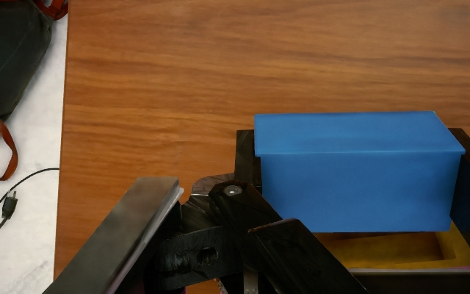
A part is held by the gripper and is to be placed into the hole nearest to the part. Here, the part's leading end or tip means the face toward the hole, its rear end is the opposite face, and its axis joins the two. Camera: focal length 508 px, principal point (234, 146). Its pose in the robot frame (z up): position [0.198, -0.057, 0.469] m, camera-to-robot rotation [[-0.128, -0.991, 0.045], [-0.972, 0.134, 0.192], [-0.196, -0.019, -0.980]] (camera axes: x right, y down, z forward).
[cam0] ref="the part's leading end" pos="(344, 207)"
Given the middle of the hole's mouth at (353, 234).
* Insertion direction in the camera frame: [0.21, 0.84, 0.50]
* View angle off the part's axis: 57°
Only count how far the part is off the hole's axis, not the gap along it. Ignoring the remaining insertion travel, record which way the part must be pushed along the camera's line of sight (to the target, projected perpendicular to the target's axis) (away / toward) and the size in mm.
Away, 9.7 mm
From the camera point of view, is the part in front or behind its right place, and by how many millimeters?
In front, 9.7 mm
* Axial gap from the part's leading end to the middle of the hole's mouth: 21.0 mm
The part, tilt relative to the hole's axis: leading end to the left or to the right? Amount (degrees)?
10° left
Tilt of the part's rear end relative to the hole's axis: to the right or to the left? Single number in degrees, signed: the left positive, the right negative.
-10
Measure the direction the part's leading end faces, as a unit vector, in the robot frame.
[-0.87, 0.18, -0.47]
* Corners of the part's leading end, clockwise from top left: (254, 185), (421, 183), (450, 232), (255, 234)
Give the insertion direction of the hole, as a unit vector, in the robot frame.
[-0.84, 0.00, -0.55]
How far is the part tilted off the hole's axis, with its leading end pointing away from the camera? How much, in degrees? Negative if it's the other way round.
-5
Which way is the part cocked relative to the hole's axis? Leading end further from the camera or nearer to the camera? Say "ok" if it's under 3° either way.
Nearer
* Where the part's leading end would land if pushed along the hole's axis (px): (350, 253)
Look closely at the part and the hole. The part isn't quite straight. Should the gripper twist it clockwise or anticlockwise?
clockwise
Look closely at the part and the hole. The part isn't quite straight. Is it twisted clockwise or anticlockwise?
anticlockwise
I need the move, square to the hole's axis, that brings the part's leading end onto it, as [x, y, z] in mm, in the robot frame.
[5.3, -1.9, -8.1]
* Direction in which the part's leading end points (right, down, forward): [0.03, 0.89, 0.45]
